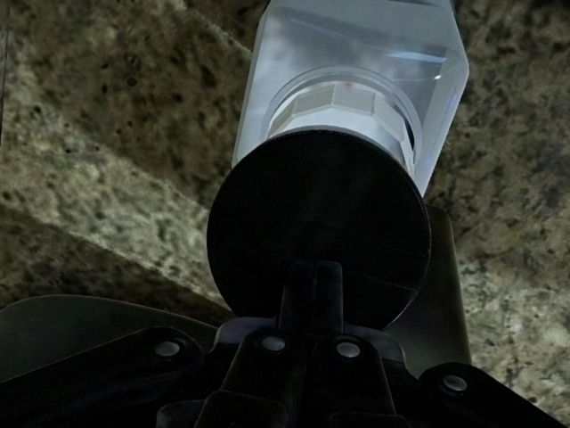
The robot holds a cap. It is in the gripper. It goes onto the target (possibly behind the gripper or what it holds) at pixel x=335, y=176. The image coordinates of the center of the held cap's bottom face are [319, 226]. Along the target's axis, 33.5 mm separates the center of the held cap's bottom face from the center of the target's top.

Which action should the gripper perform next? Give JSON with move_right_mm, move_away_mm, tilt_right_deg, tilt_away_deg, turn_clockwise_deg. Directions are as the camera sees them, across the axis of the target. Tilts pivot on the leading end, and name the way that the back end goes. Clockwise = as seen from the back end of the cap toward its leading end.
{"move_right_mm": 2.2, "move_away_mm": 1.9, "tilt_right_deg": 0, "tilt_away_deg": 20, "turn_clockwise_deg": 0}
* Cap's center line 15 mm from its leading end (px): [317, 239]
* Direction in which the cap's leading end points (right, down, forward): [0.08, -0.19, 0.98]
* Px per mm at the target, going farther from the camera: 2.8
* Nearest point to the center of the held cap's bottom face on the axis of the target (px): [326, 233]
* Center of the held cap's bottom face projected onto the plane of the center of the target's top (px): [328, 170]
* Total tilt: 20 degrees
